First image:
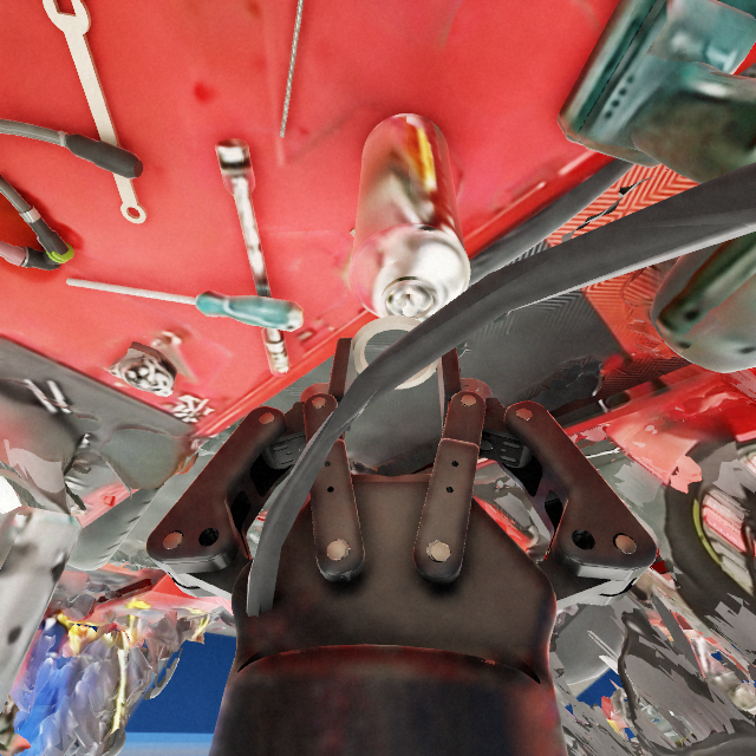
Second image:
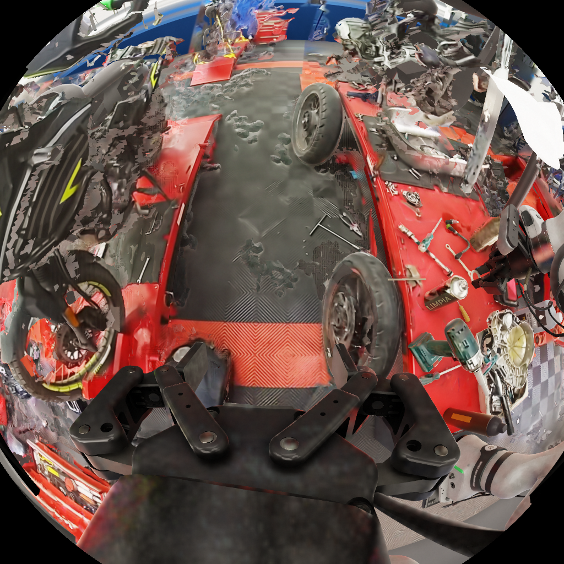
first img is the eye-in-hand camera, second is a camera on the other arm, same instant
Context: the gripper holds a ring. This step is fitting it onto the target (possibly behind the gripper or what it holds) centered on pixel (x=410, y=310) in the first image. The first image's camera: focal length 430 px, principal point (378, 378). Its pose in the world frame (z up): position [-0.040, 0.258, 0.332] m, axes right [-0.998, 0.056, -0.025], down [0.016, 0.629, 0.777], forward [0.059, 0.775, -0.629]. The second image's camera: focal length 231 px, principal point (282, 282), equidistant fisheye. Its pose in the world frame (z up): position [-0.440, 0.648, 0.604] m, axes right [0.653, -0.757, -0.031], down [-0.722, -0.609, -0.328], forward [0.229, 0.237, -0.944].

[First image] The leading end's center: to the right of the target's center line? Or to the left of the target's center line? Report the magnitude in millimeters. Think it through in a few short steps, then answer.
Leading end at (396, 350), target at (410, 310)
Gap along the axis ≈ 31.9 mm
Pushed straight on, it lands at (395, 303)
Its miss has a component of 14.1 px to the left
Scale that way ≈ 1.99 px/mm
Offset = 14.1 / 1.99 = 7.1 mm
Answer: Left, 7.1 mm
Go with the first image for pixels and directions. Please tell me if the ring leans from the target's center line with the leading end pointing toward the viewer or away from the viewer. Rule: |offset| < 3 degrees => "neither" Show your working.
If it were straight, the ring would be seen about 47° from end-on
It's seen about 39° from end-on
Its back end leans 47 - 39 = 8° toward the viewer, so its leading end points away from the viewer
Answer: Away
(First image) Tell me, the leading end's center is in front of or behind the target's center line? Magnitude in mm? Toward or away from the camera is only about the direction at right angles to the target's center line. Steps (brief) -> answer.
The first image: leading end at (396, 350), target at (410, 310)
The second image: leading end at (475, 278), target at (465, 283)
Let g be the gap along the axis, d the offset away from the first image's camera, and s the offset to the right in the first image
s ≈ -7.1 mm
In the first image it looks 17.5 mm out along the axis: 0.67 g + 0.74 d + 0.02 s = 17.5
In the second image it looks 29.2 mm out along the axis: 0.73 g - 0.36 d - 0.58 s = 29.2
Solving: g = 31.9 mm, d = -5.0 mm
Answer: In front, 5.0 mm
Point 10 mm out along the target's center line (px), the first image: (410, 324)
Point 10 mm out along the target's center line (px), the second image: (467, 282)
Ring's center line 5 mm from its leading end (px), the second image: (476, 277)
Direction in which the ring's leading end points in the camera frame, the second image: [-0.08, 0.24, 0.97]
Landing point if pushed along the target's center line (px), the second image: (467, 282)
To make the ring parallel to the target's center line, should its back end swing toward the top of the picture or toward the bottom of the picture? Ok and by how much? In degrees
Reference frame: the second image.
Up, 7 degrees
